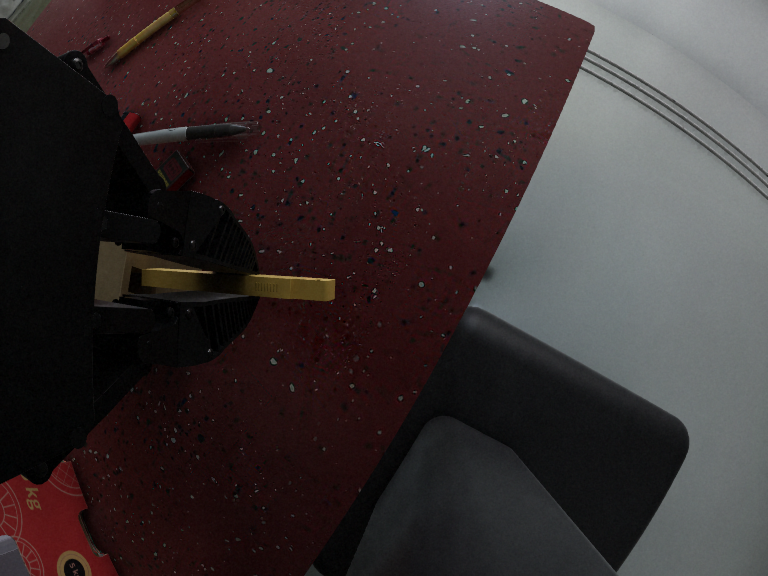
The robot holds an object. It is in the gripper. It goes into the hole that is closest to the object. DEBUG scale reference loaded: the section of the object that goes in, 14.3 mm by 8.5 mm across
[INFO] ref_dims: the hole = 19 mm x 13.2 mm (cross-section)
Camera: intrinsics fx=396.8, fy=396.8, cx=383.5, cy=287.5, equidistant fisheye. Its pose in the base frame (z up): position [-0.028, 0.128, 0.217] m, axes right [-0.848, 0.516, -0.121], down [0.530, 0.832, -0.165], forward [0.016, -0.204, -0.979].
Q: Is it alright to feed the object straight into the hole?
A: No. Tilt the object's tail end 2° away from the camera, pivoting on its leading end. Turn it 14° clockwise, as seen from its tail end. Move the object 0.0033 m down in the image and 0.0036 m towards the camera. Then slide it straight in.

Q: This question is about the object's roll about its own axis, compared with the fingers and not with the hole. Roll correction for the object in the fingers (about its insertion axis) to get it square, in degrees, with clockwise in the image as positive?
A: 6°

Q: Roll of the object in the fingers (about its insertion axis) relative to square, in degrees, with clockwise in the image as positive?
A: -6°

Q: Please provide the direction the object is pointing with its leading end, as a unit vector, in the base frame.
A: [0.80, -0.60, -0.04]

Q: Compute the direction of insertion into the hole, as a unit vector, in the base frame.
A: [0.81, -0.58, 0.00]
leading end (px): (149, 276)
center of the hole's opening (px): (141, 282)
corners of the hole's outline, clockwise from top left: (131, 266), (154, 273), (150, 297), (127, 291)
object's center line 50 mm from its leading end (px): (225, 282)
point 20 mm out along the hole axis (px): (169, 284)
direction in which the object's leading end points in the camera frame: [-0.98, -0.07, 0.17]
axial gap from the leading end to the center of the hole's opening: 0.0028 m
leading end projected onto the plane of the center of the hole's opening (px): (146, 276)
